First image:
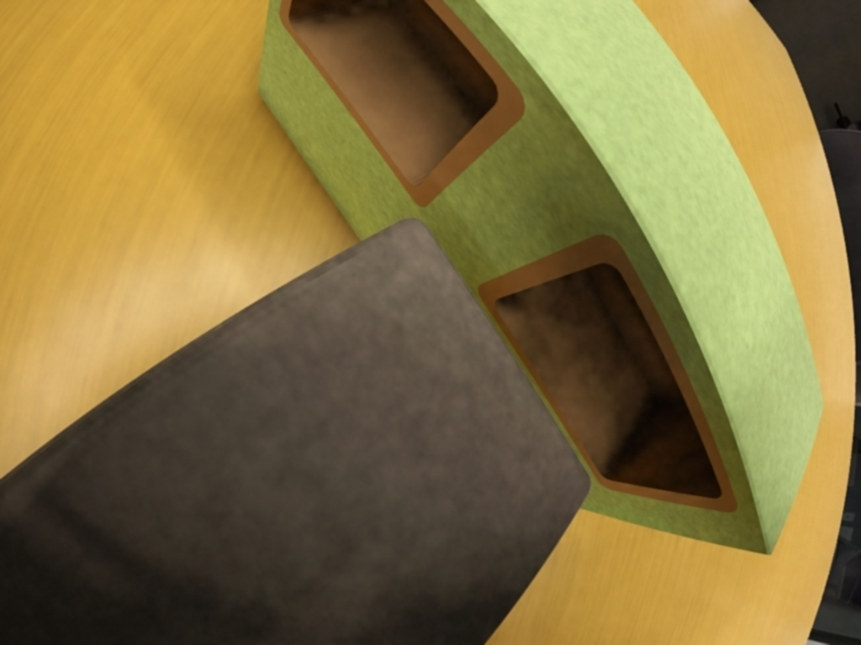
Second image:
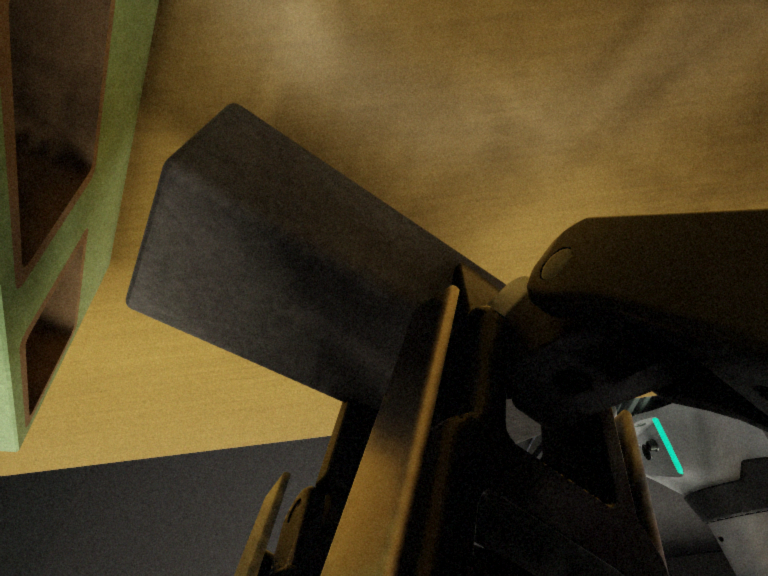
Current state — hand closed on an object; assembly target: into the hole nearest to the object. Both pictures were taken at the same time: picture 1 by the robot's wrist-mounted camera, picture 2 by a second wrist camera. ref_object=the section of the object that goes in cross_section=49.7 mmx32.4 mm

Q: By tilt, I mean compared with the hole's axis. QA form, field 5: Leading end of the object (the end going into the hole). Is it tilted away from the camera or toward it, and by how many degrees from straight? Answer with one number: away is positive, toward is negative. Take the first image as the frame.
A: 12°
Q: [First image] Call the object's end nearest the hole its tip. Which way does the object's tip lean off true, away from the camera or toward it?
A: Away
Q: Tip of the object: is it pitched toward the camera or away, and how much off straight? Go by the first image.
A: Away, 12°
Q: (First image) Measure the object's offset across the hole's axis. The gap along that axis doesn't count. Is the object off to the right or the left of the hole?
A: It's off to the left.
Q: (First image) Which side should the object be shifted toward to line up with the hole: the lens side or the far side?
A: the far side
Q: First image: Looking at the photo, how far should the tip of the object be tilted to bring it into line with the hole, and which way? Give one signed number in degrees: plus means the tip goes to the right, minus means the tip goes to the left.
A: 5°
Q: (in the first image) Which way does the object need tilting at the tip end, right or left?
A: Right
